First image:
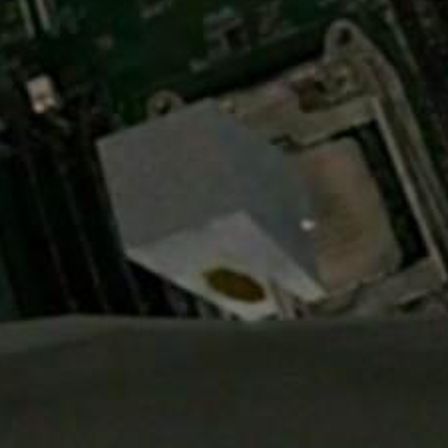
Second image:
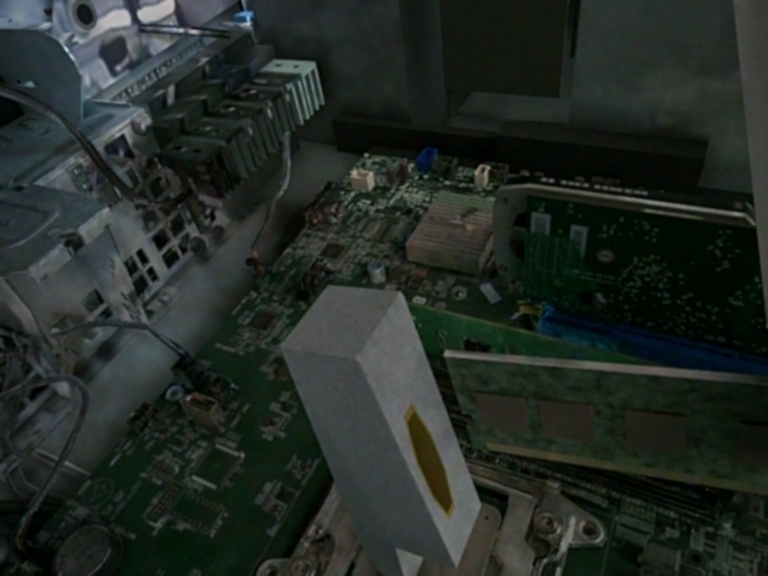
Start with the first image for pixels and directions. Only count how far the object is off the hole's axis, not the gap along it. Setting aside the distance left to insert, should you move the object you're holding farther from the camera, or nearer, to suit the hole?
Farther
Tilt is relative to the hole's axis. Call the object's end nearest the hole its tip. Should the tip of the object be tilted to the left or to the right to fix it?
The tip should be tilted to the right.
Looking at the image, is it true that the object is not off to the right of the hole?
No
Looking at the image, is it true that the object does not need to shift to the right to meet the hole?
Yes
